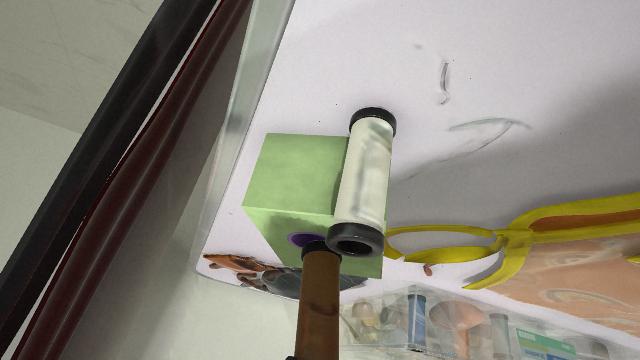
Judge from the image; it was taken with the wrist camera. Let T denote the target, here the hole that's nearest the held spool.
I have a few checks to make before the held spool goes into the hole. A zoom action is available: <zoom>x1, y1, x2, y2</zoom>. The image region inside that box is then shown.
<zoom>220, 170, 410, 360</zoom>
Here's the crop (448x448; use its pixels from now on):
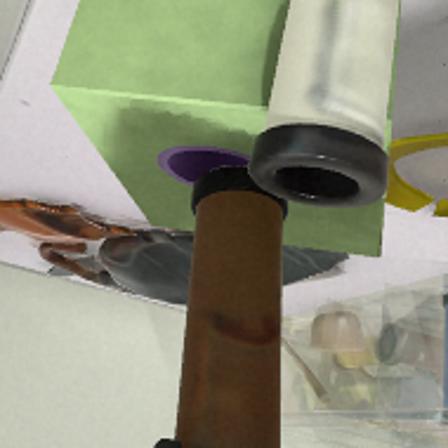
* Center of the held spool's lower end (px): (240, 190)
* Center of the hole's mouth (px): (220, 172)
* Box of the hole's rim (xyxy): [167, 150, 274, 193]
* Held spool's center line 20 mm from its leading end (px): (234, 291)
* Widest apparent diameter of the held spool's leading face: 96 px
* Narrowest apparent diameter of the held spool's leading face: 50 px
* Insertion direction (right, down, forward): [0.18, -0.84, 0.52]
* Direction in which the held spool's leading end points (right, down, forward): [0.05, -0.73, 0.68]
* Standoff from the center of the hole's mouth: 3 mm
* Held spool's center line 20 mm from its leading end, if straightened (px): (221, 296)
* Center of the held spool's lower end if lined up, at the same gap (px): (217, 186)
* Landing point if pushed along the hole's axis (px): (243, 175)

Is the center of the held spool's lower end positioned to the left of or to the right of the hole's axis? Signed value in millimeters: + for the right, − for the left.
4

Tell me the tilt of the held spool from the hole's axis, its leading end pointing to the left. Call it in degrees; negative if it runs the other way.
6

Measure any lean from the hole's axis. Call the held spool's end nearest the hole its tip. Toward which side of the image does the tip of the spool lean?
Left

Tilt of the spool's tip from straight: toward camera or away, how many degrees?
Away, 12°

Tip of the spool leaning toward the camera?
No
